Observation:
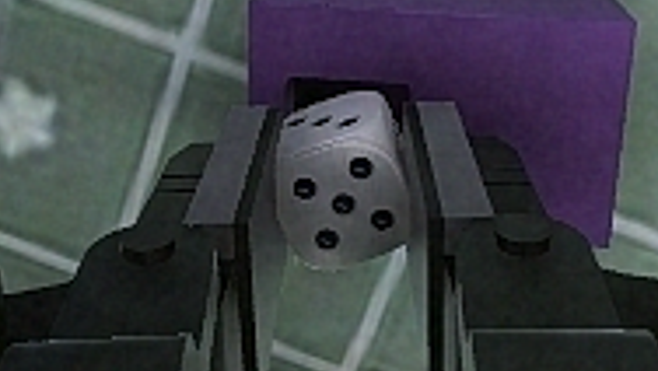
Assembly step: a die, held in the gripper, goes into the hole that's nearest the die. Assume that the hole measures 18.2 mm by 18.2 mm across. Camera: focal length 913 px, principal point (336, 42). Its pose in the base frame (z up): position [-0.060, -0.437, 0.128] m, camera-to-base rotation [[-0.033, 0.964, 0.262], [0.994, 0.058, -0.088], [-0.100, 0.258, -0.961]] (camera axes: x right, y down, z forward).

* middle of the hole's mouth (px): (345, 139)
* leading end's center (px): (344, 152)
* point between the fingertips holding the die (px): (343, 191)
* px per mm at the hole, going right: 6.9
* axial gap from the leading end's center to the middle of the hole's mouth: 0.12 cm
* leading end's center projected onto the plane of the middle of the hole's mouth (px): (345, 149)
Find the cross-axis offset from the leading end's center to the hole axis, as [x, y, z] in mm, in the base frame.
[-1.5, 0.0, 0.0]
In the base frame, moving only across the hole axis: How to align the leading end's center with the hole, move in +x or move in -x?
-x
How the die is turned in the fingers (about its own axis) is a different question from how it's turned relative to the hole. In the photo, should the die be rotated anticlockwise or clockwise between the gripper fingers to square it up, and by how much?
It should be rotated 19.9° clockwise between the fingers.
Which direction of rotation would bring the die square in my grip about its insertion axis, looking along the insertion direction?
Clockwise
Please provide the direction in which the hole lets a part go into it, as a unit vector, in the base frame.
[0.00, 0.00, -1.00]
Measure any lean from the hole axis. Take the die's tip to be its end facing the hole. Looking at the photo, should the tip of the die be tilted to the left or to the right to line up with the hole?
To the right.
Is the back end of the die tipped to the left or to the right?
right
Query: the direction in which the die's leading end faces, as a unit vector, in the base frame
[0.00, -0.09, -1.00]
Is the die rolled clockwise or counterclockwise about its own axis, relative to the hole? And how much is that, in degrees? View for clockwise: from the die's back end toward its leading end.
counterclockwise, 23.6°
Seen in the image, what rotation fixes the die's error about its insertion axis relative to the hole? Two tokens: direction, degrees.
clockwise 23.6
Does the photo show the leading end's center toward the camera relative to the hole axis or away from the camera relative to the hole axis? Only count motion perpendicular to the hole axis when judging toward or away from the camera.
away
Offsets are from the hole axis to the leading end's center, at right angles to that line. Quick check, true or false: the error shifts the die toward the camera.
False
